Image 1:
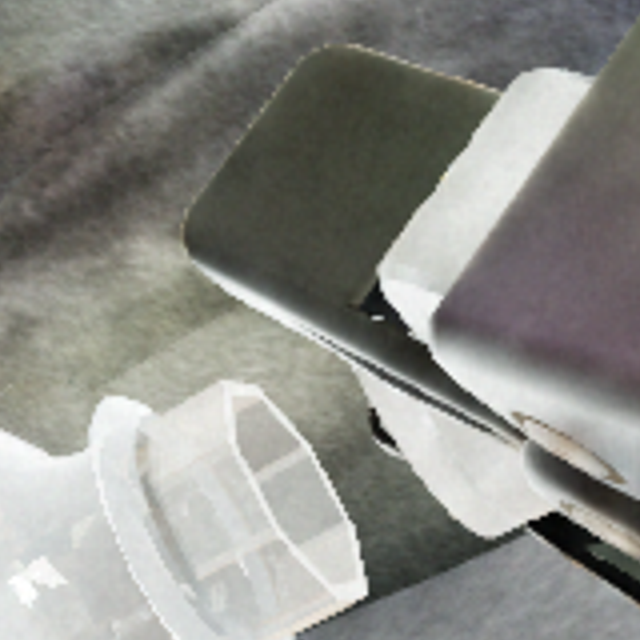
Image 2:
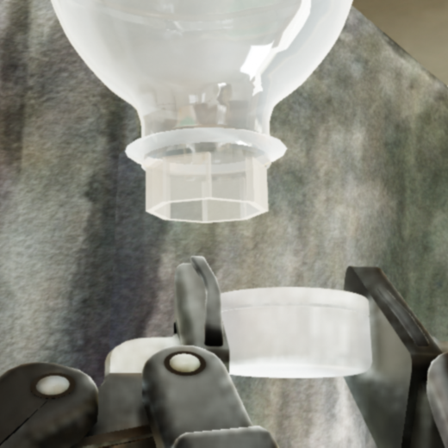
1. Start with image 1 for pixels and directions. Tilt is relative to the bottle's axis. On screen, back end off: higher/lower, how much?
Lower, 3°

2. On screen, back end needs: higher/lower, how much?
Higher, 3°

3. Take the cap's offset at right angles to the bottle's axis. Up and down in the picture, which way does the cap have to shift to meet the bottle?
Down

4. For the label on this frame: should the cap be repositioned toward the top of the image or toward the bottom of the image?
Bottom

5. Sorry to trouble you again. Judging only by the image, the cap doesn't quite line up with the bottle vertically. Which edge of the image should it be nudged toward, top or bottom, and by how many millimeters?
Bottom, 3.9 mm

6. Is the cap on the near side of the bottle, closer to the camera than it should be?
Yes

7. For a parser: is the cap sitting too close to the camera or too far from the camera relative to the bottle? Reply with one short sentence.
It is too close to the camera.

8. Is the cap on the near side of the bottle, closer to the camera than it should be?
Yes
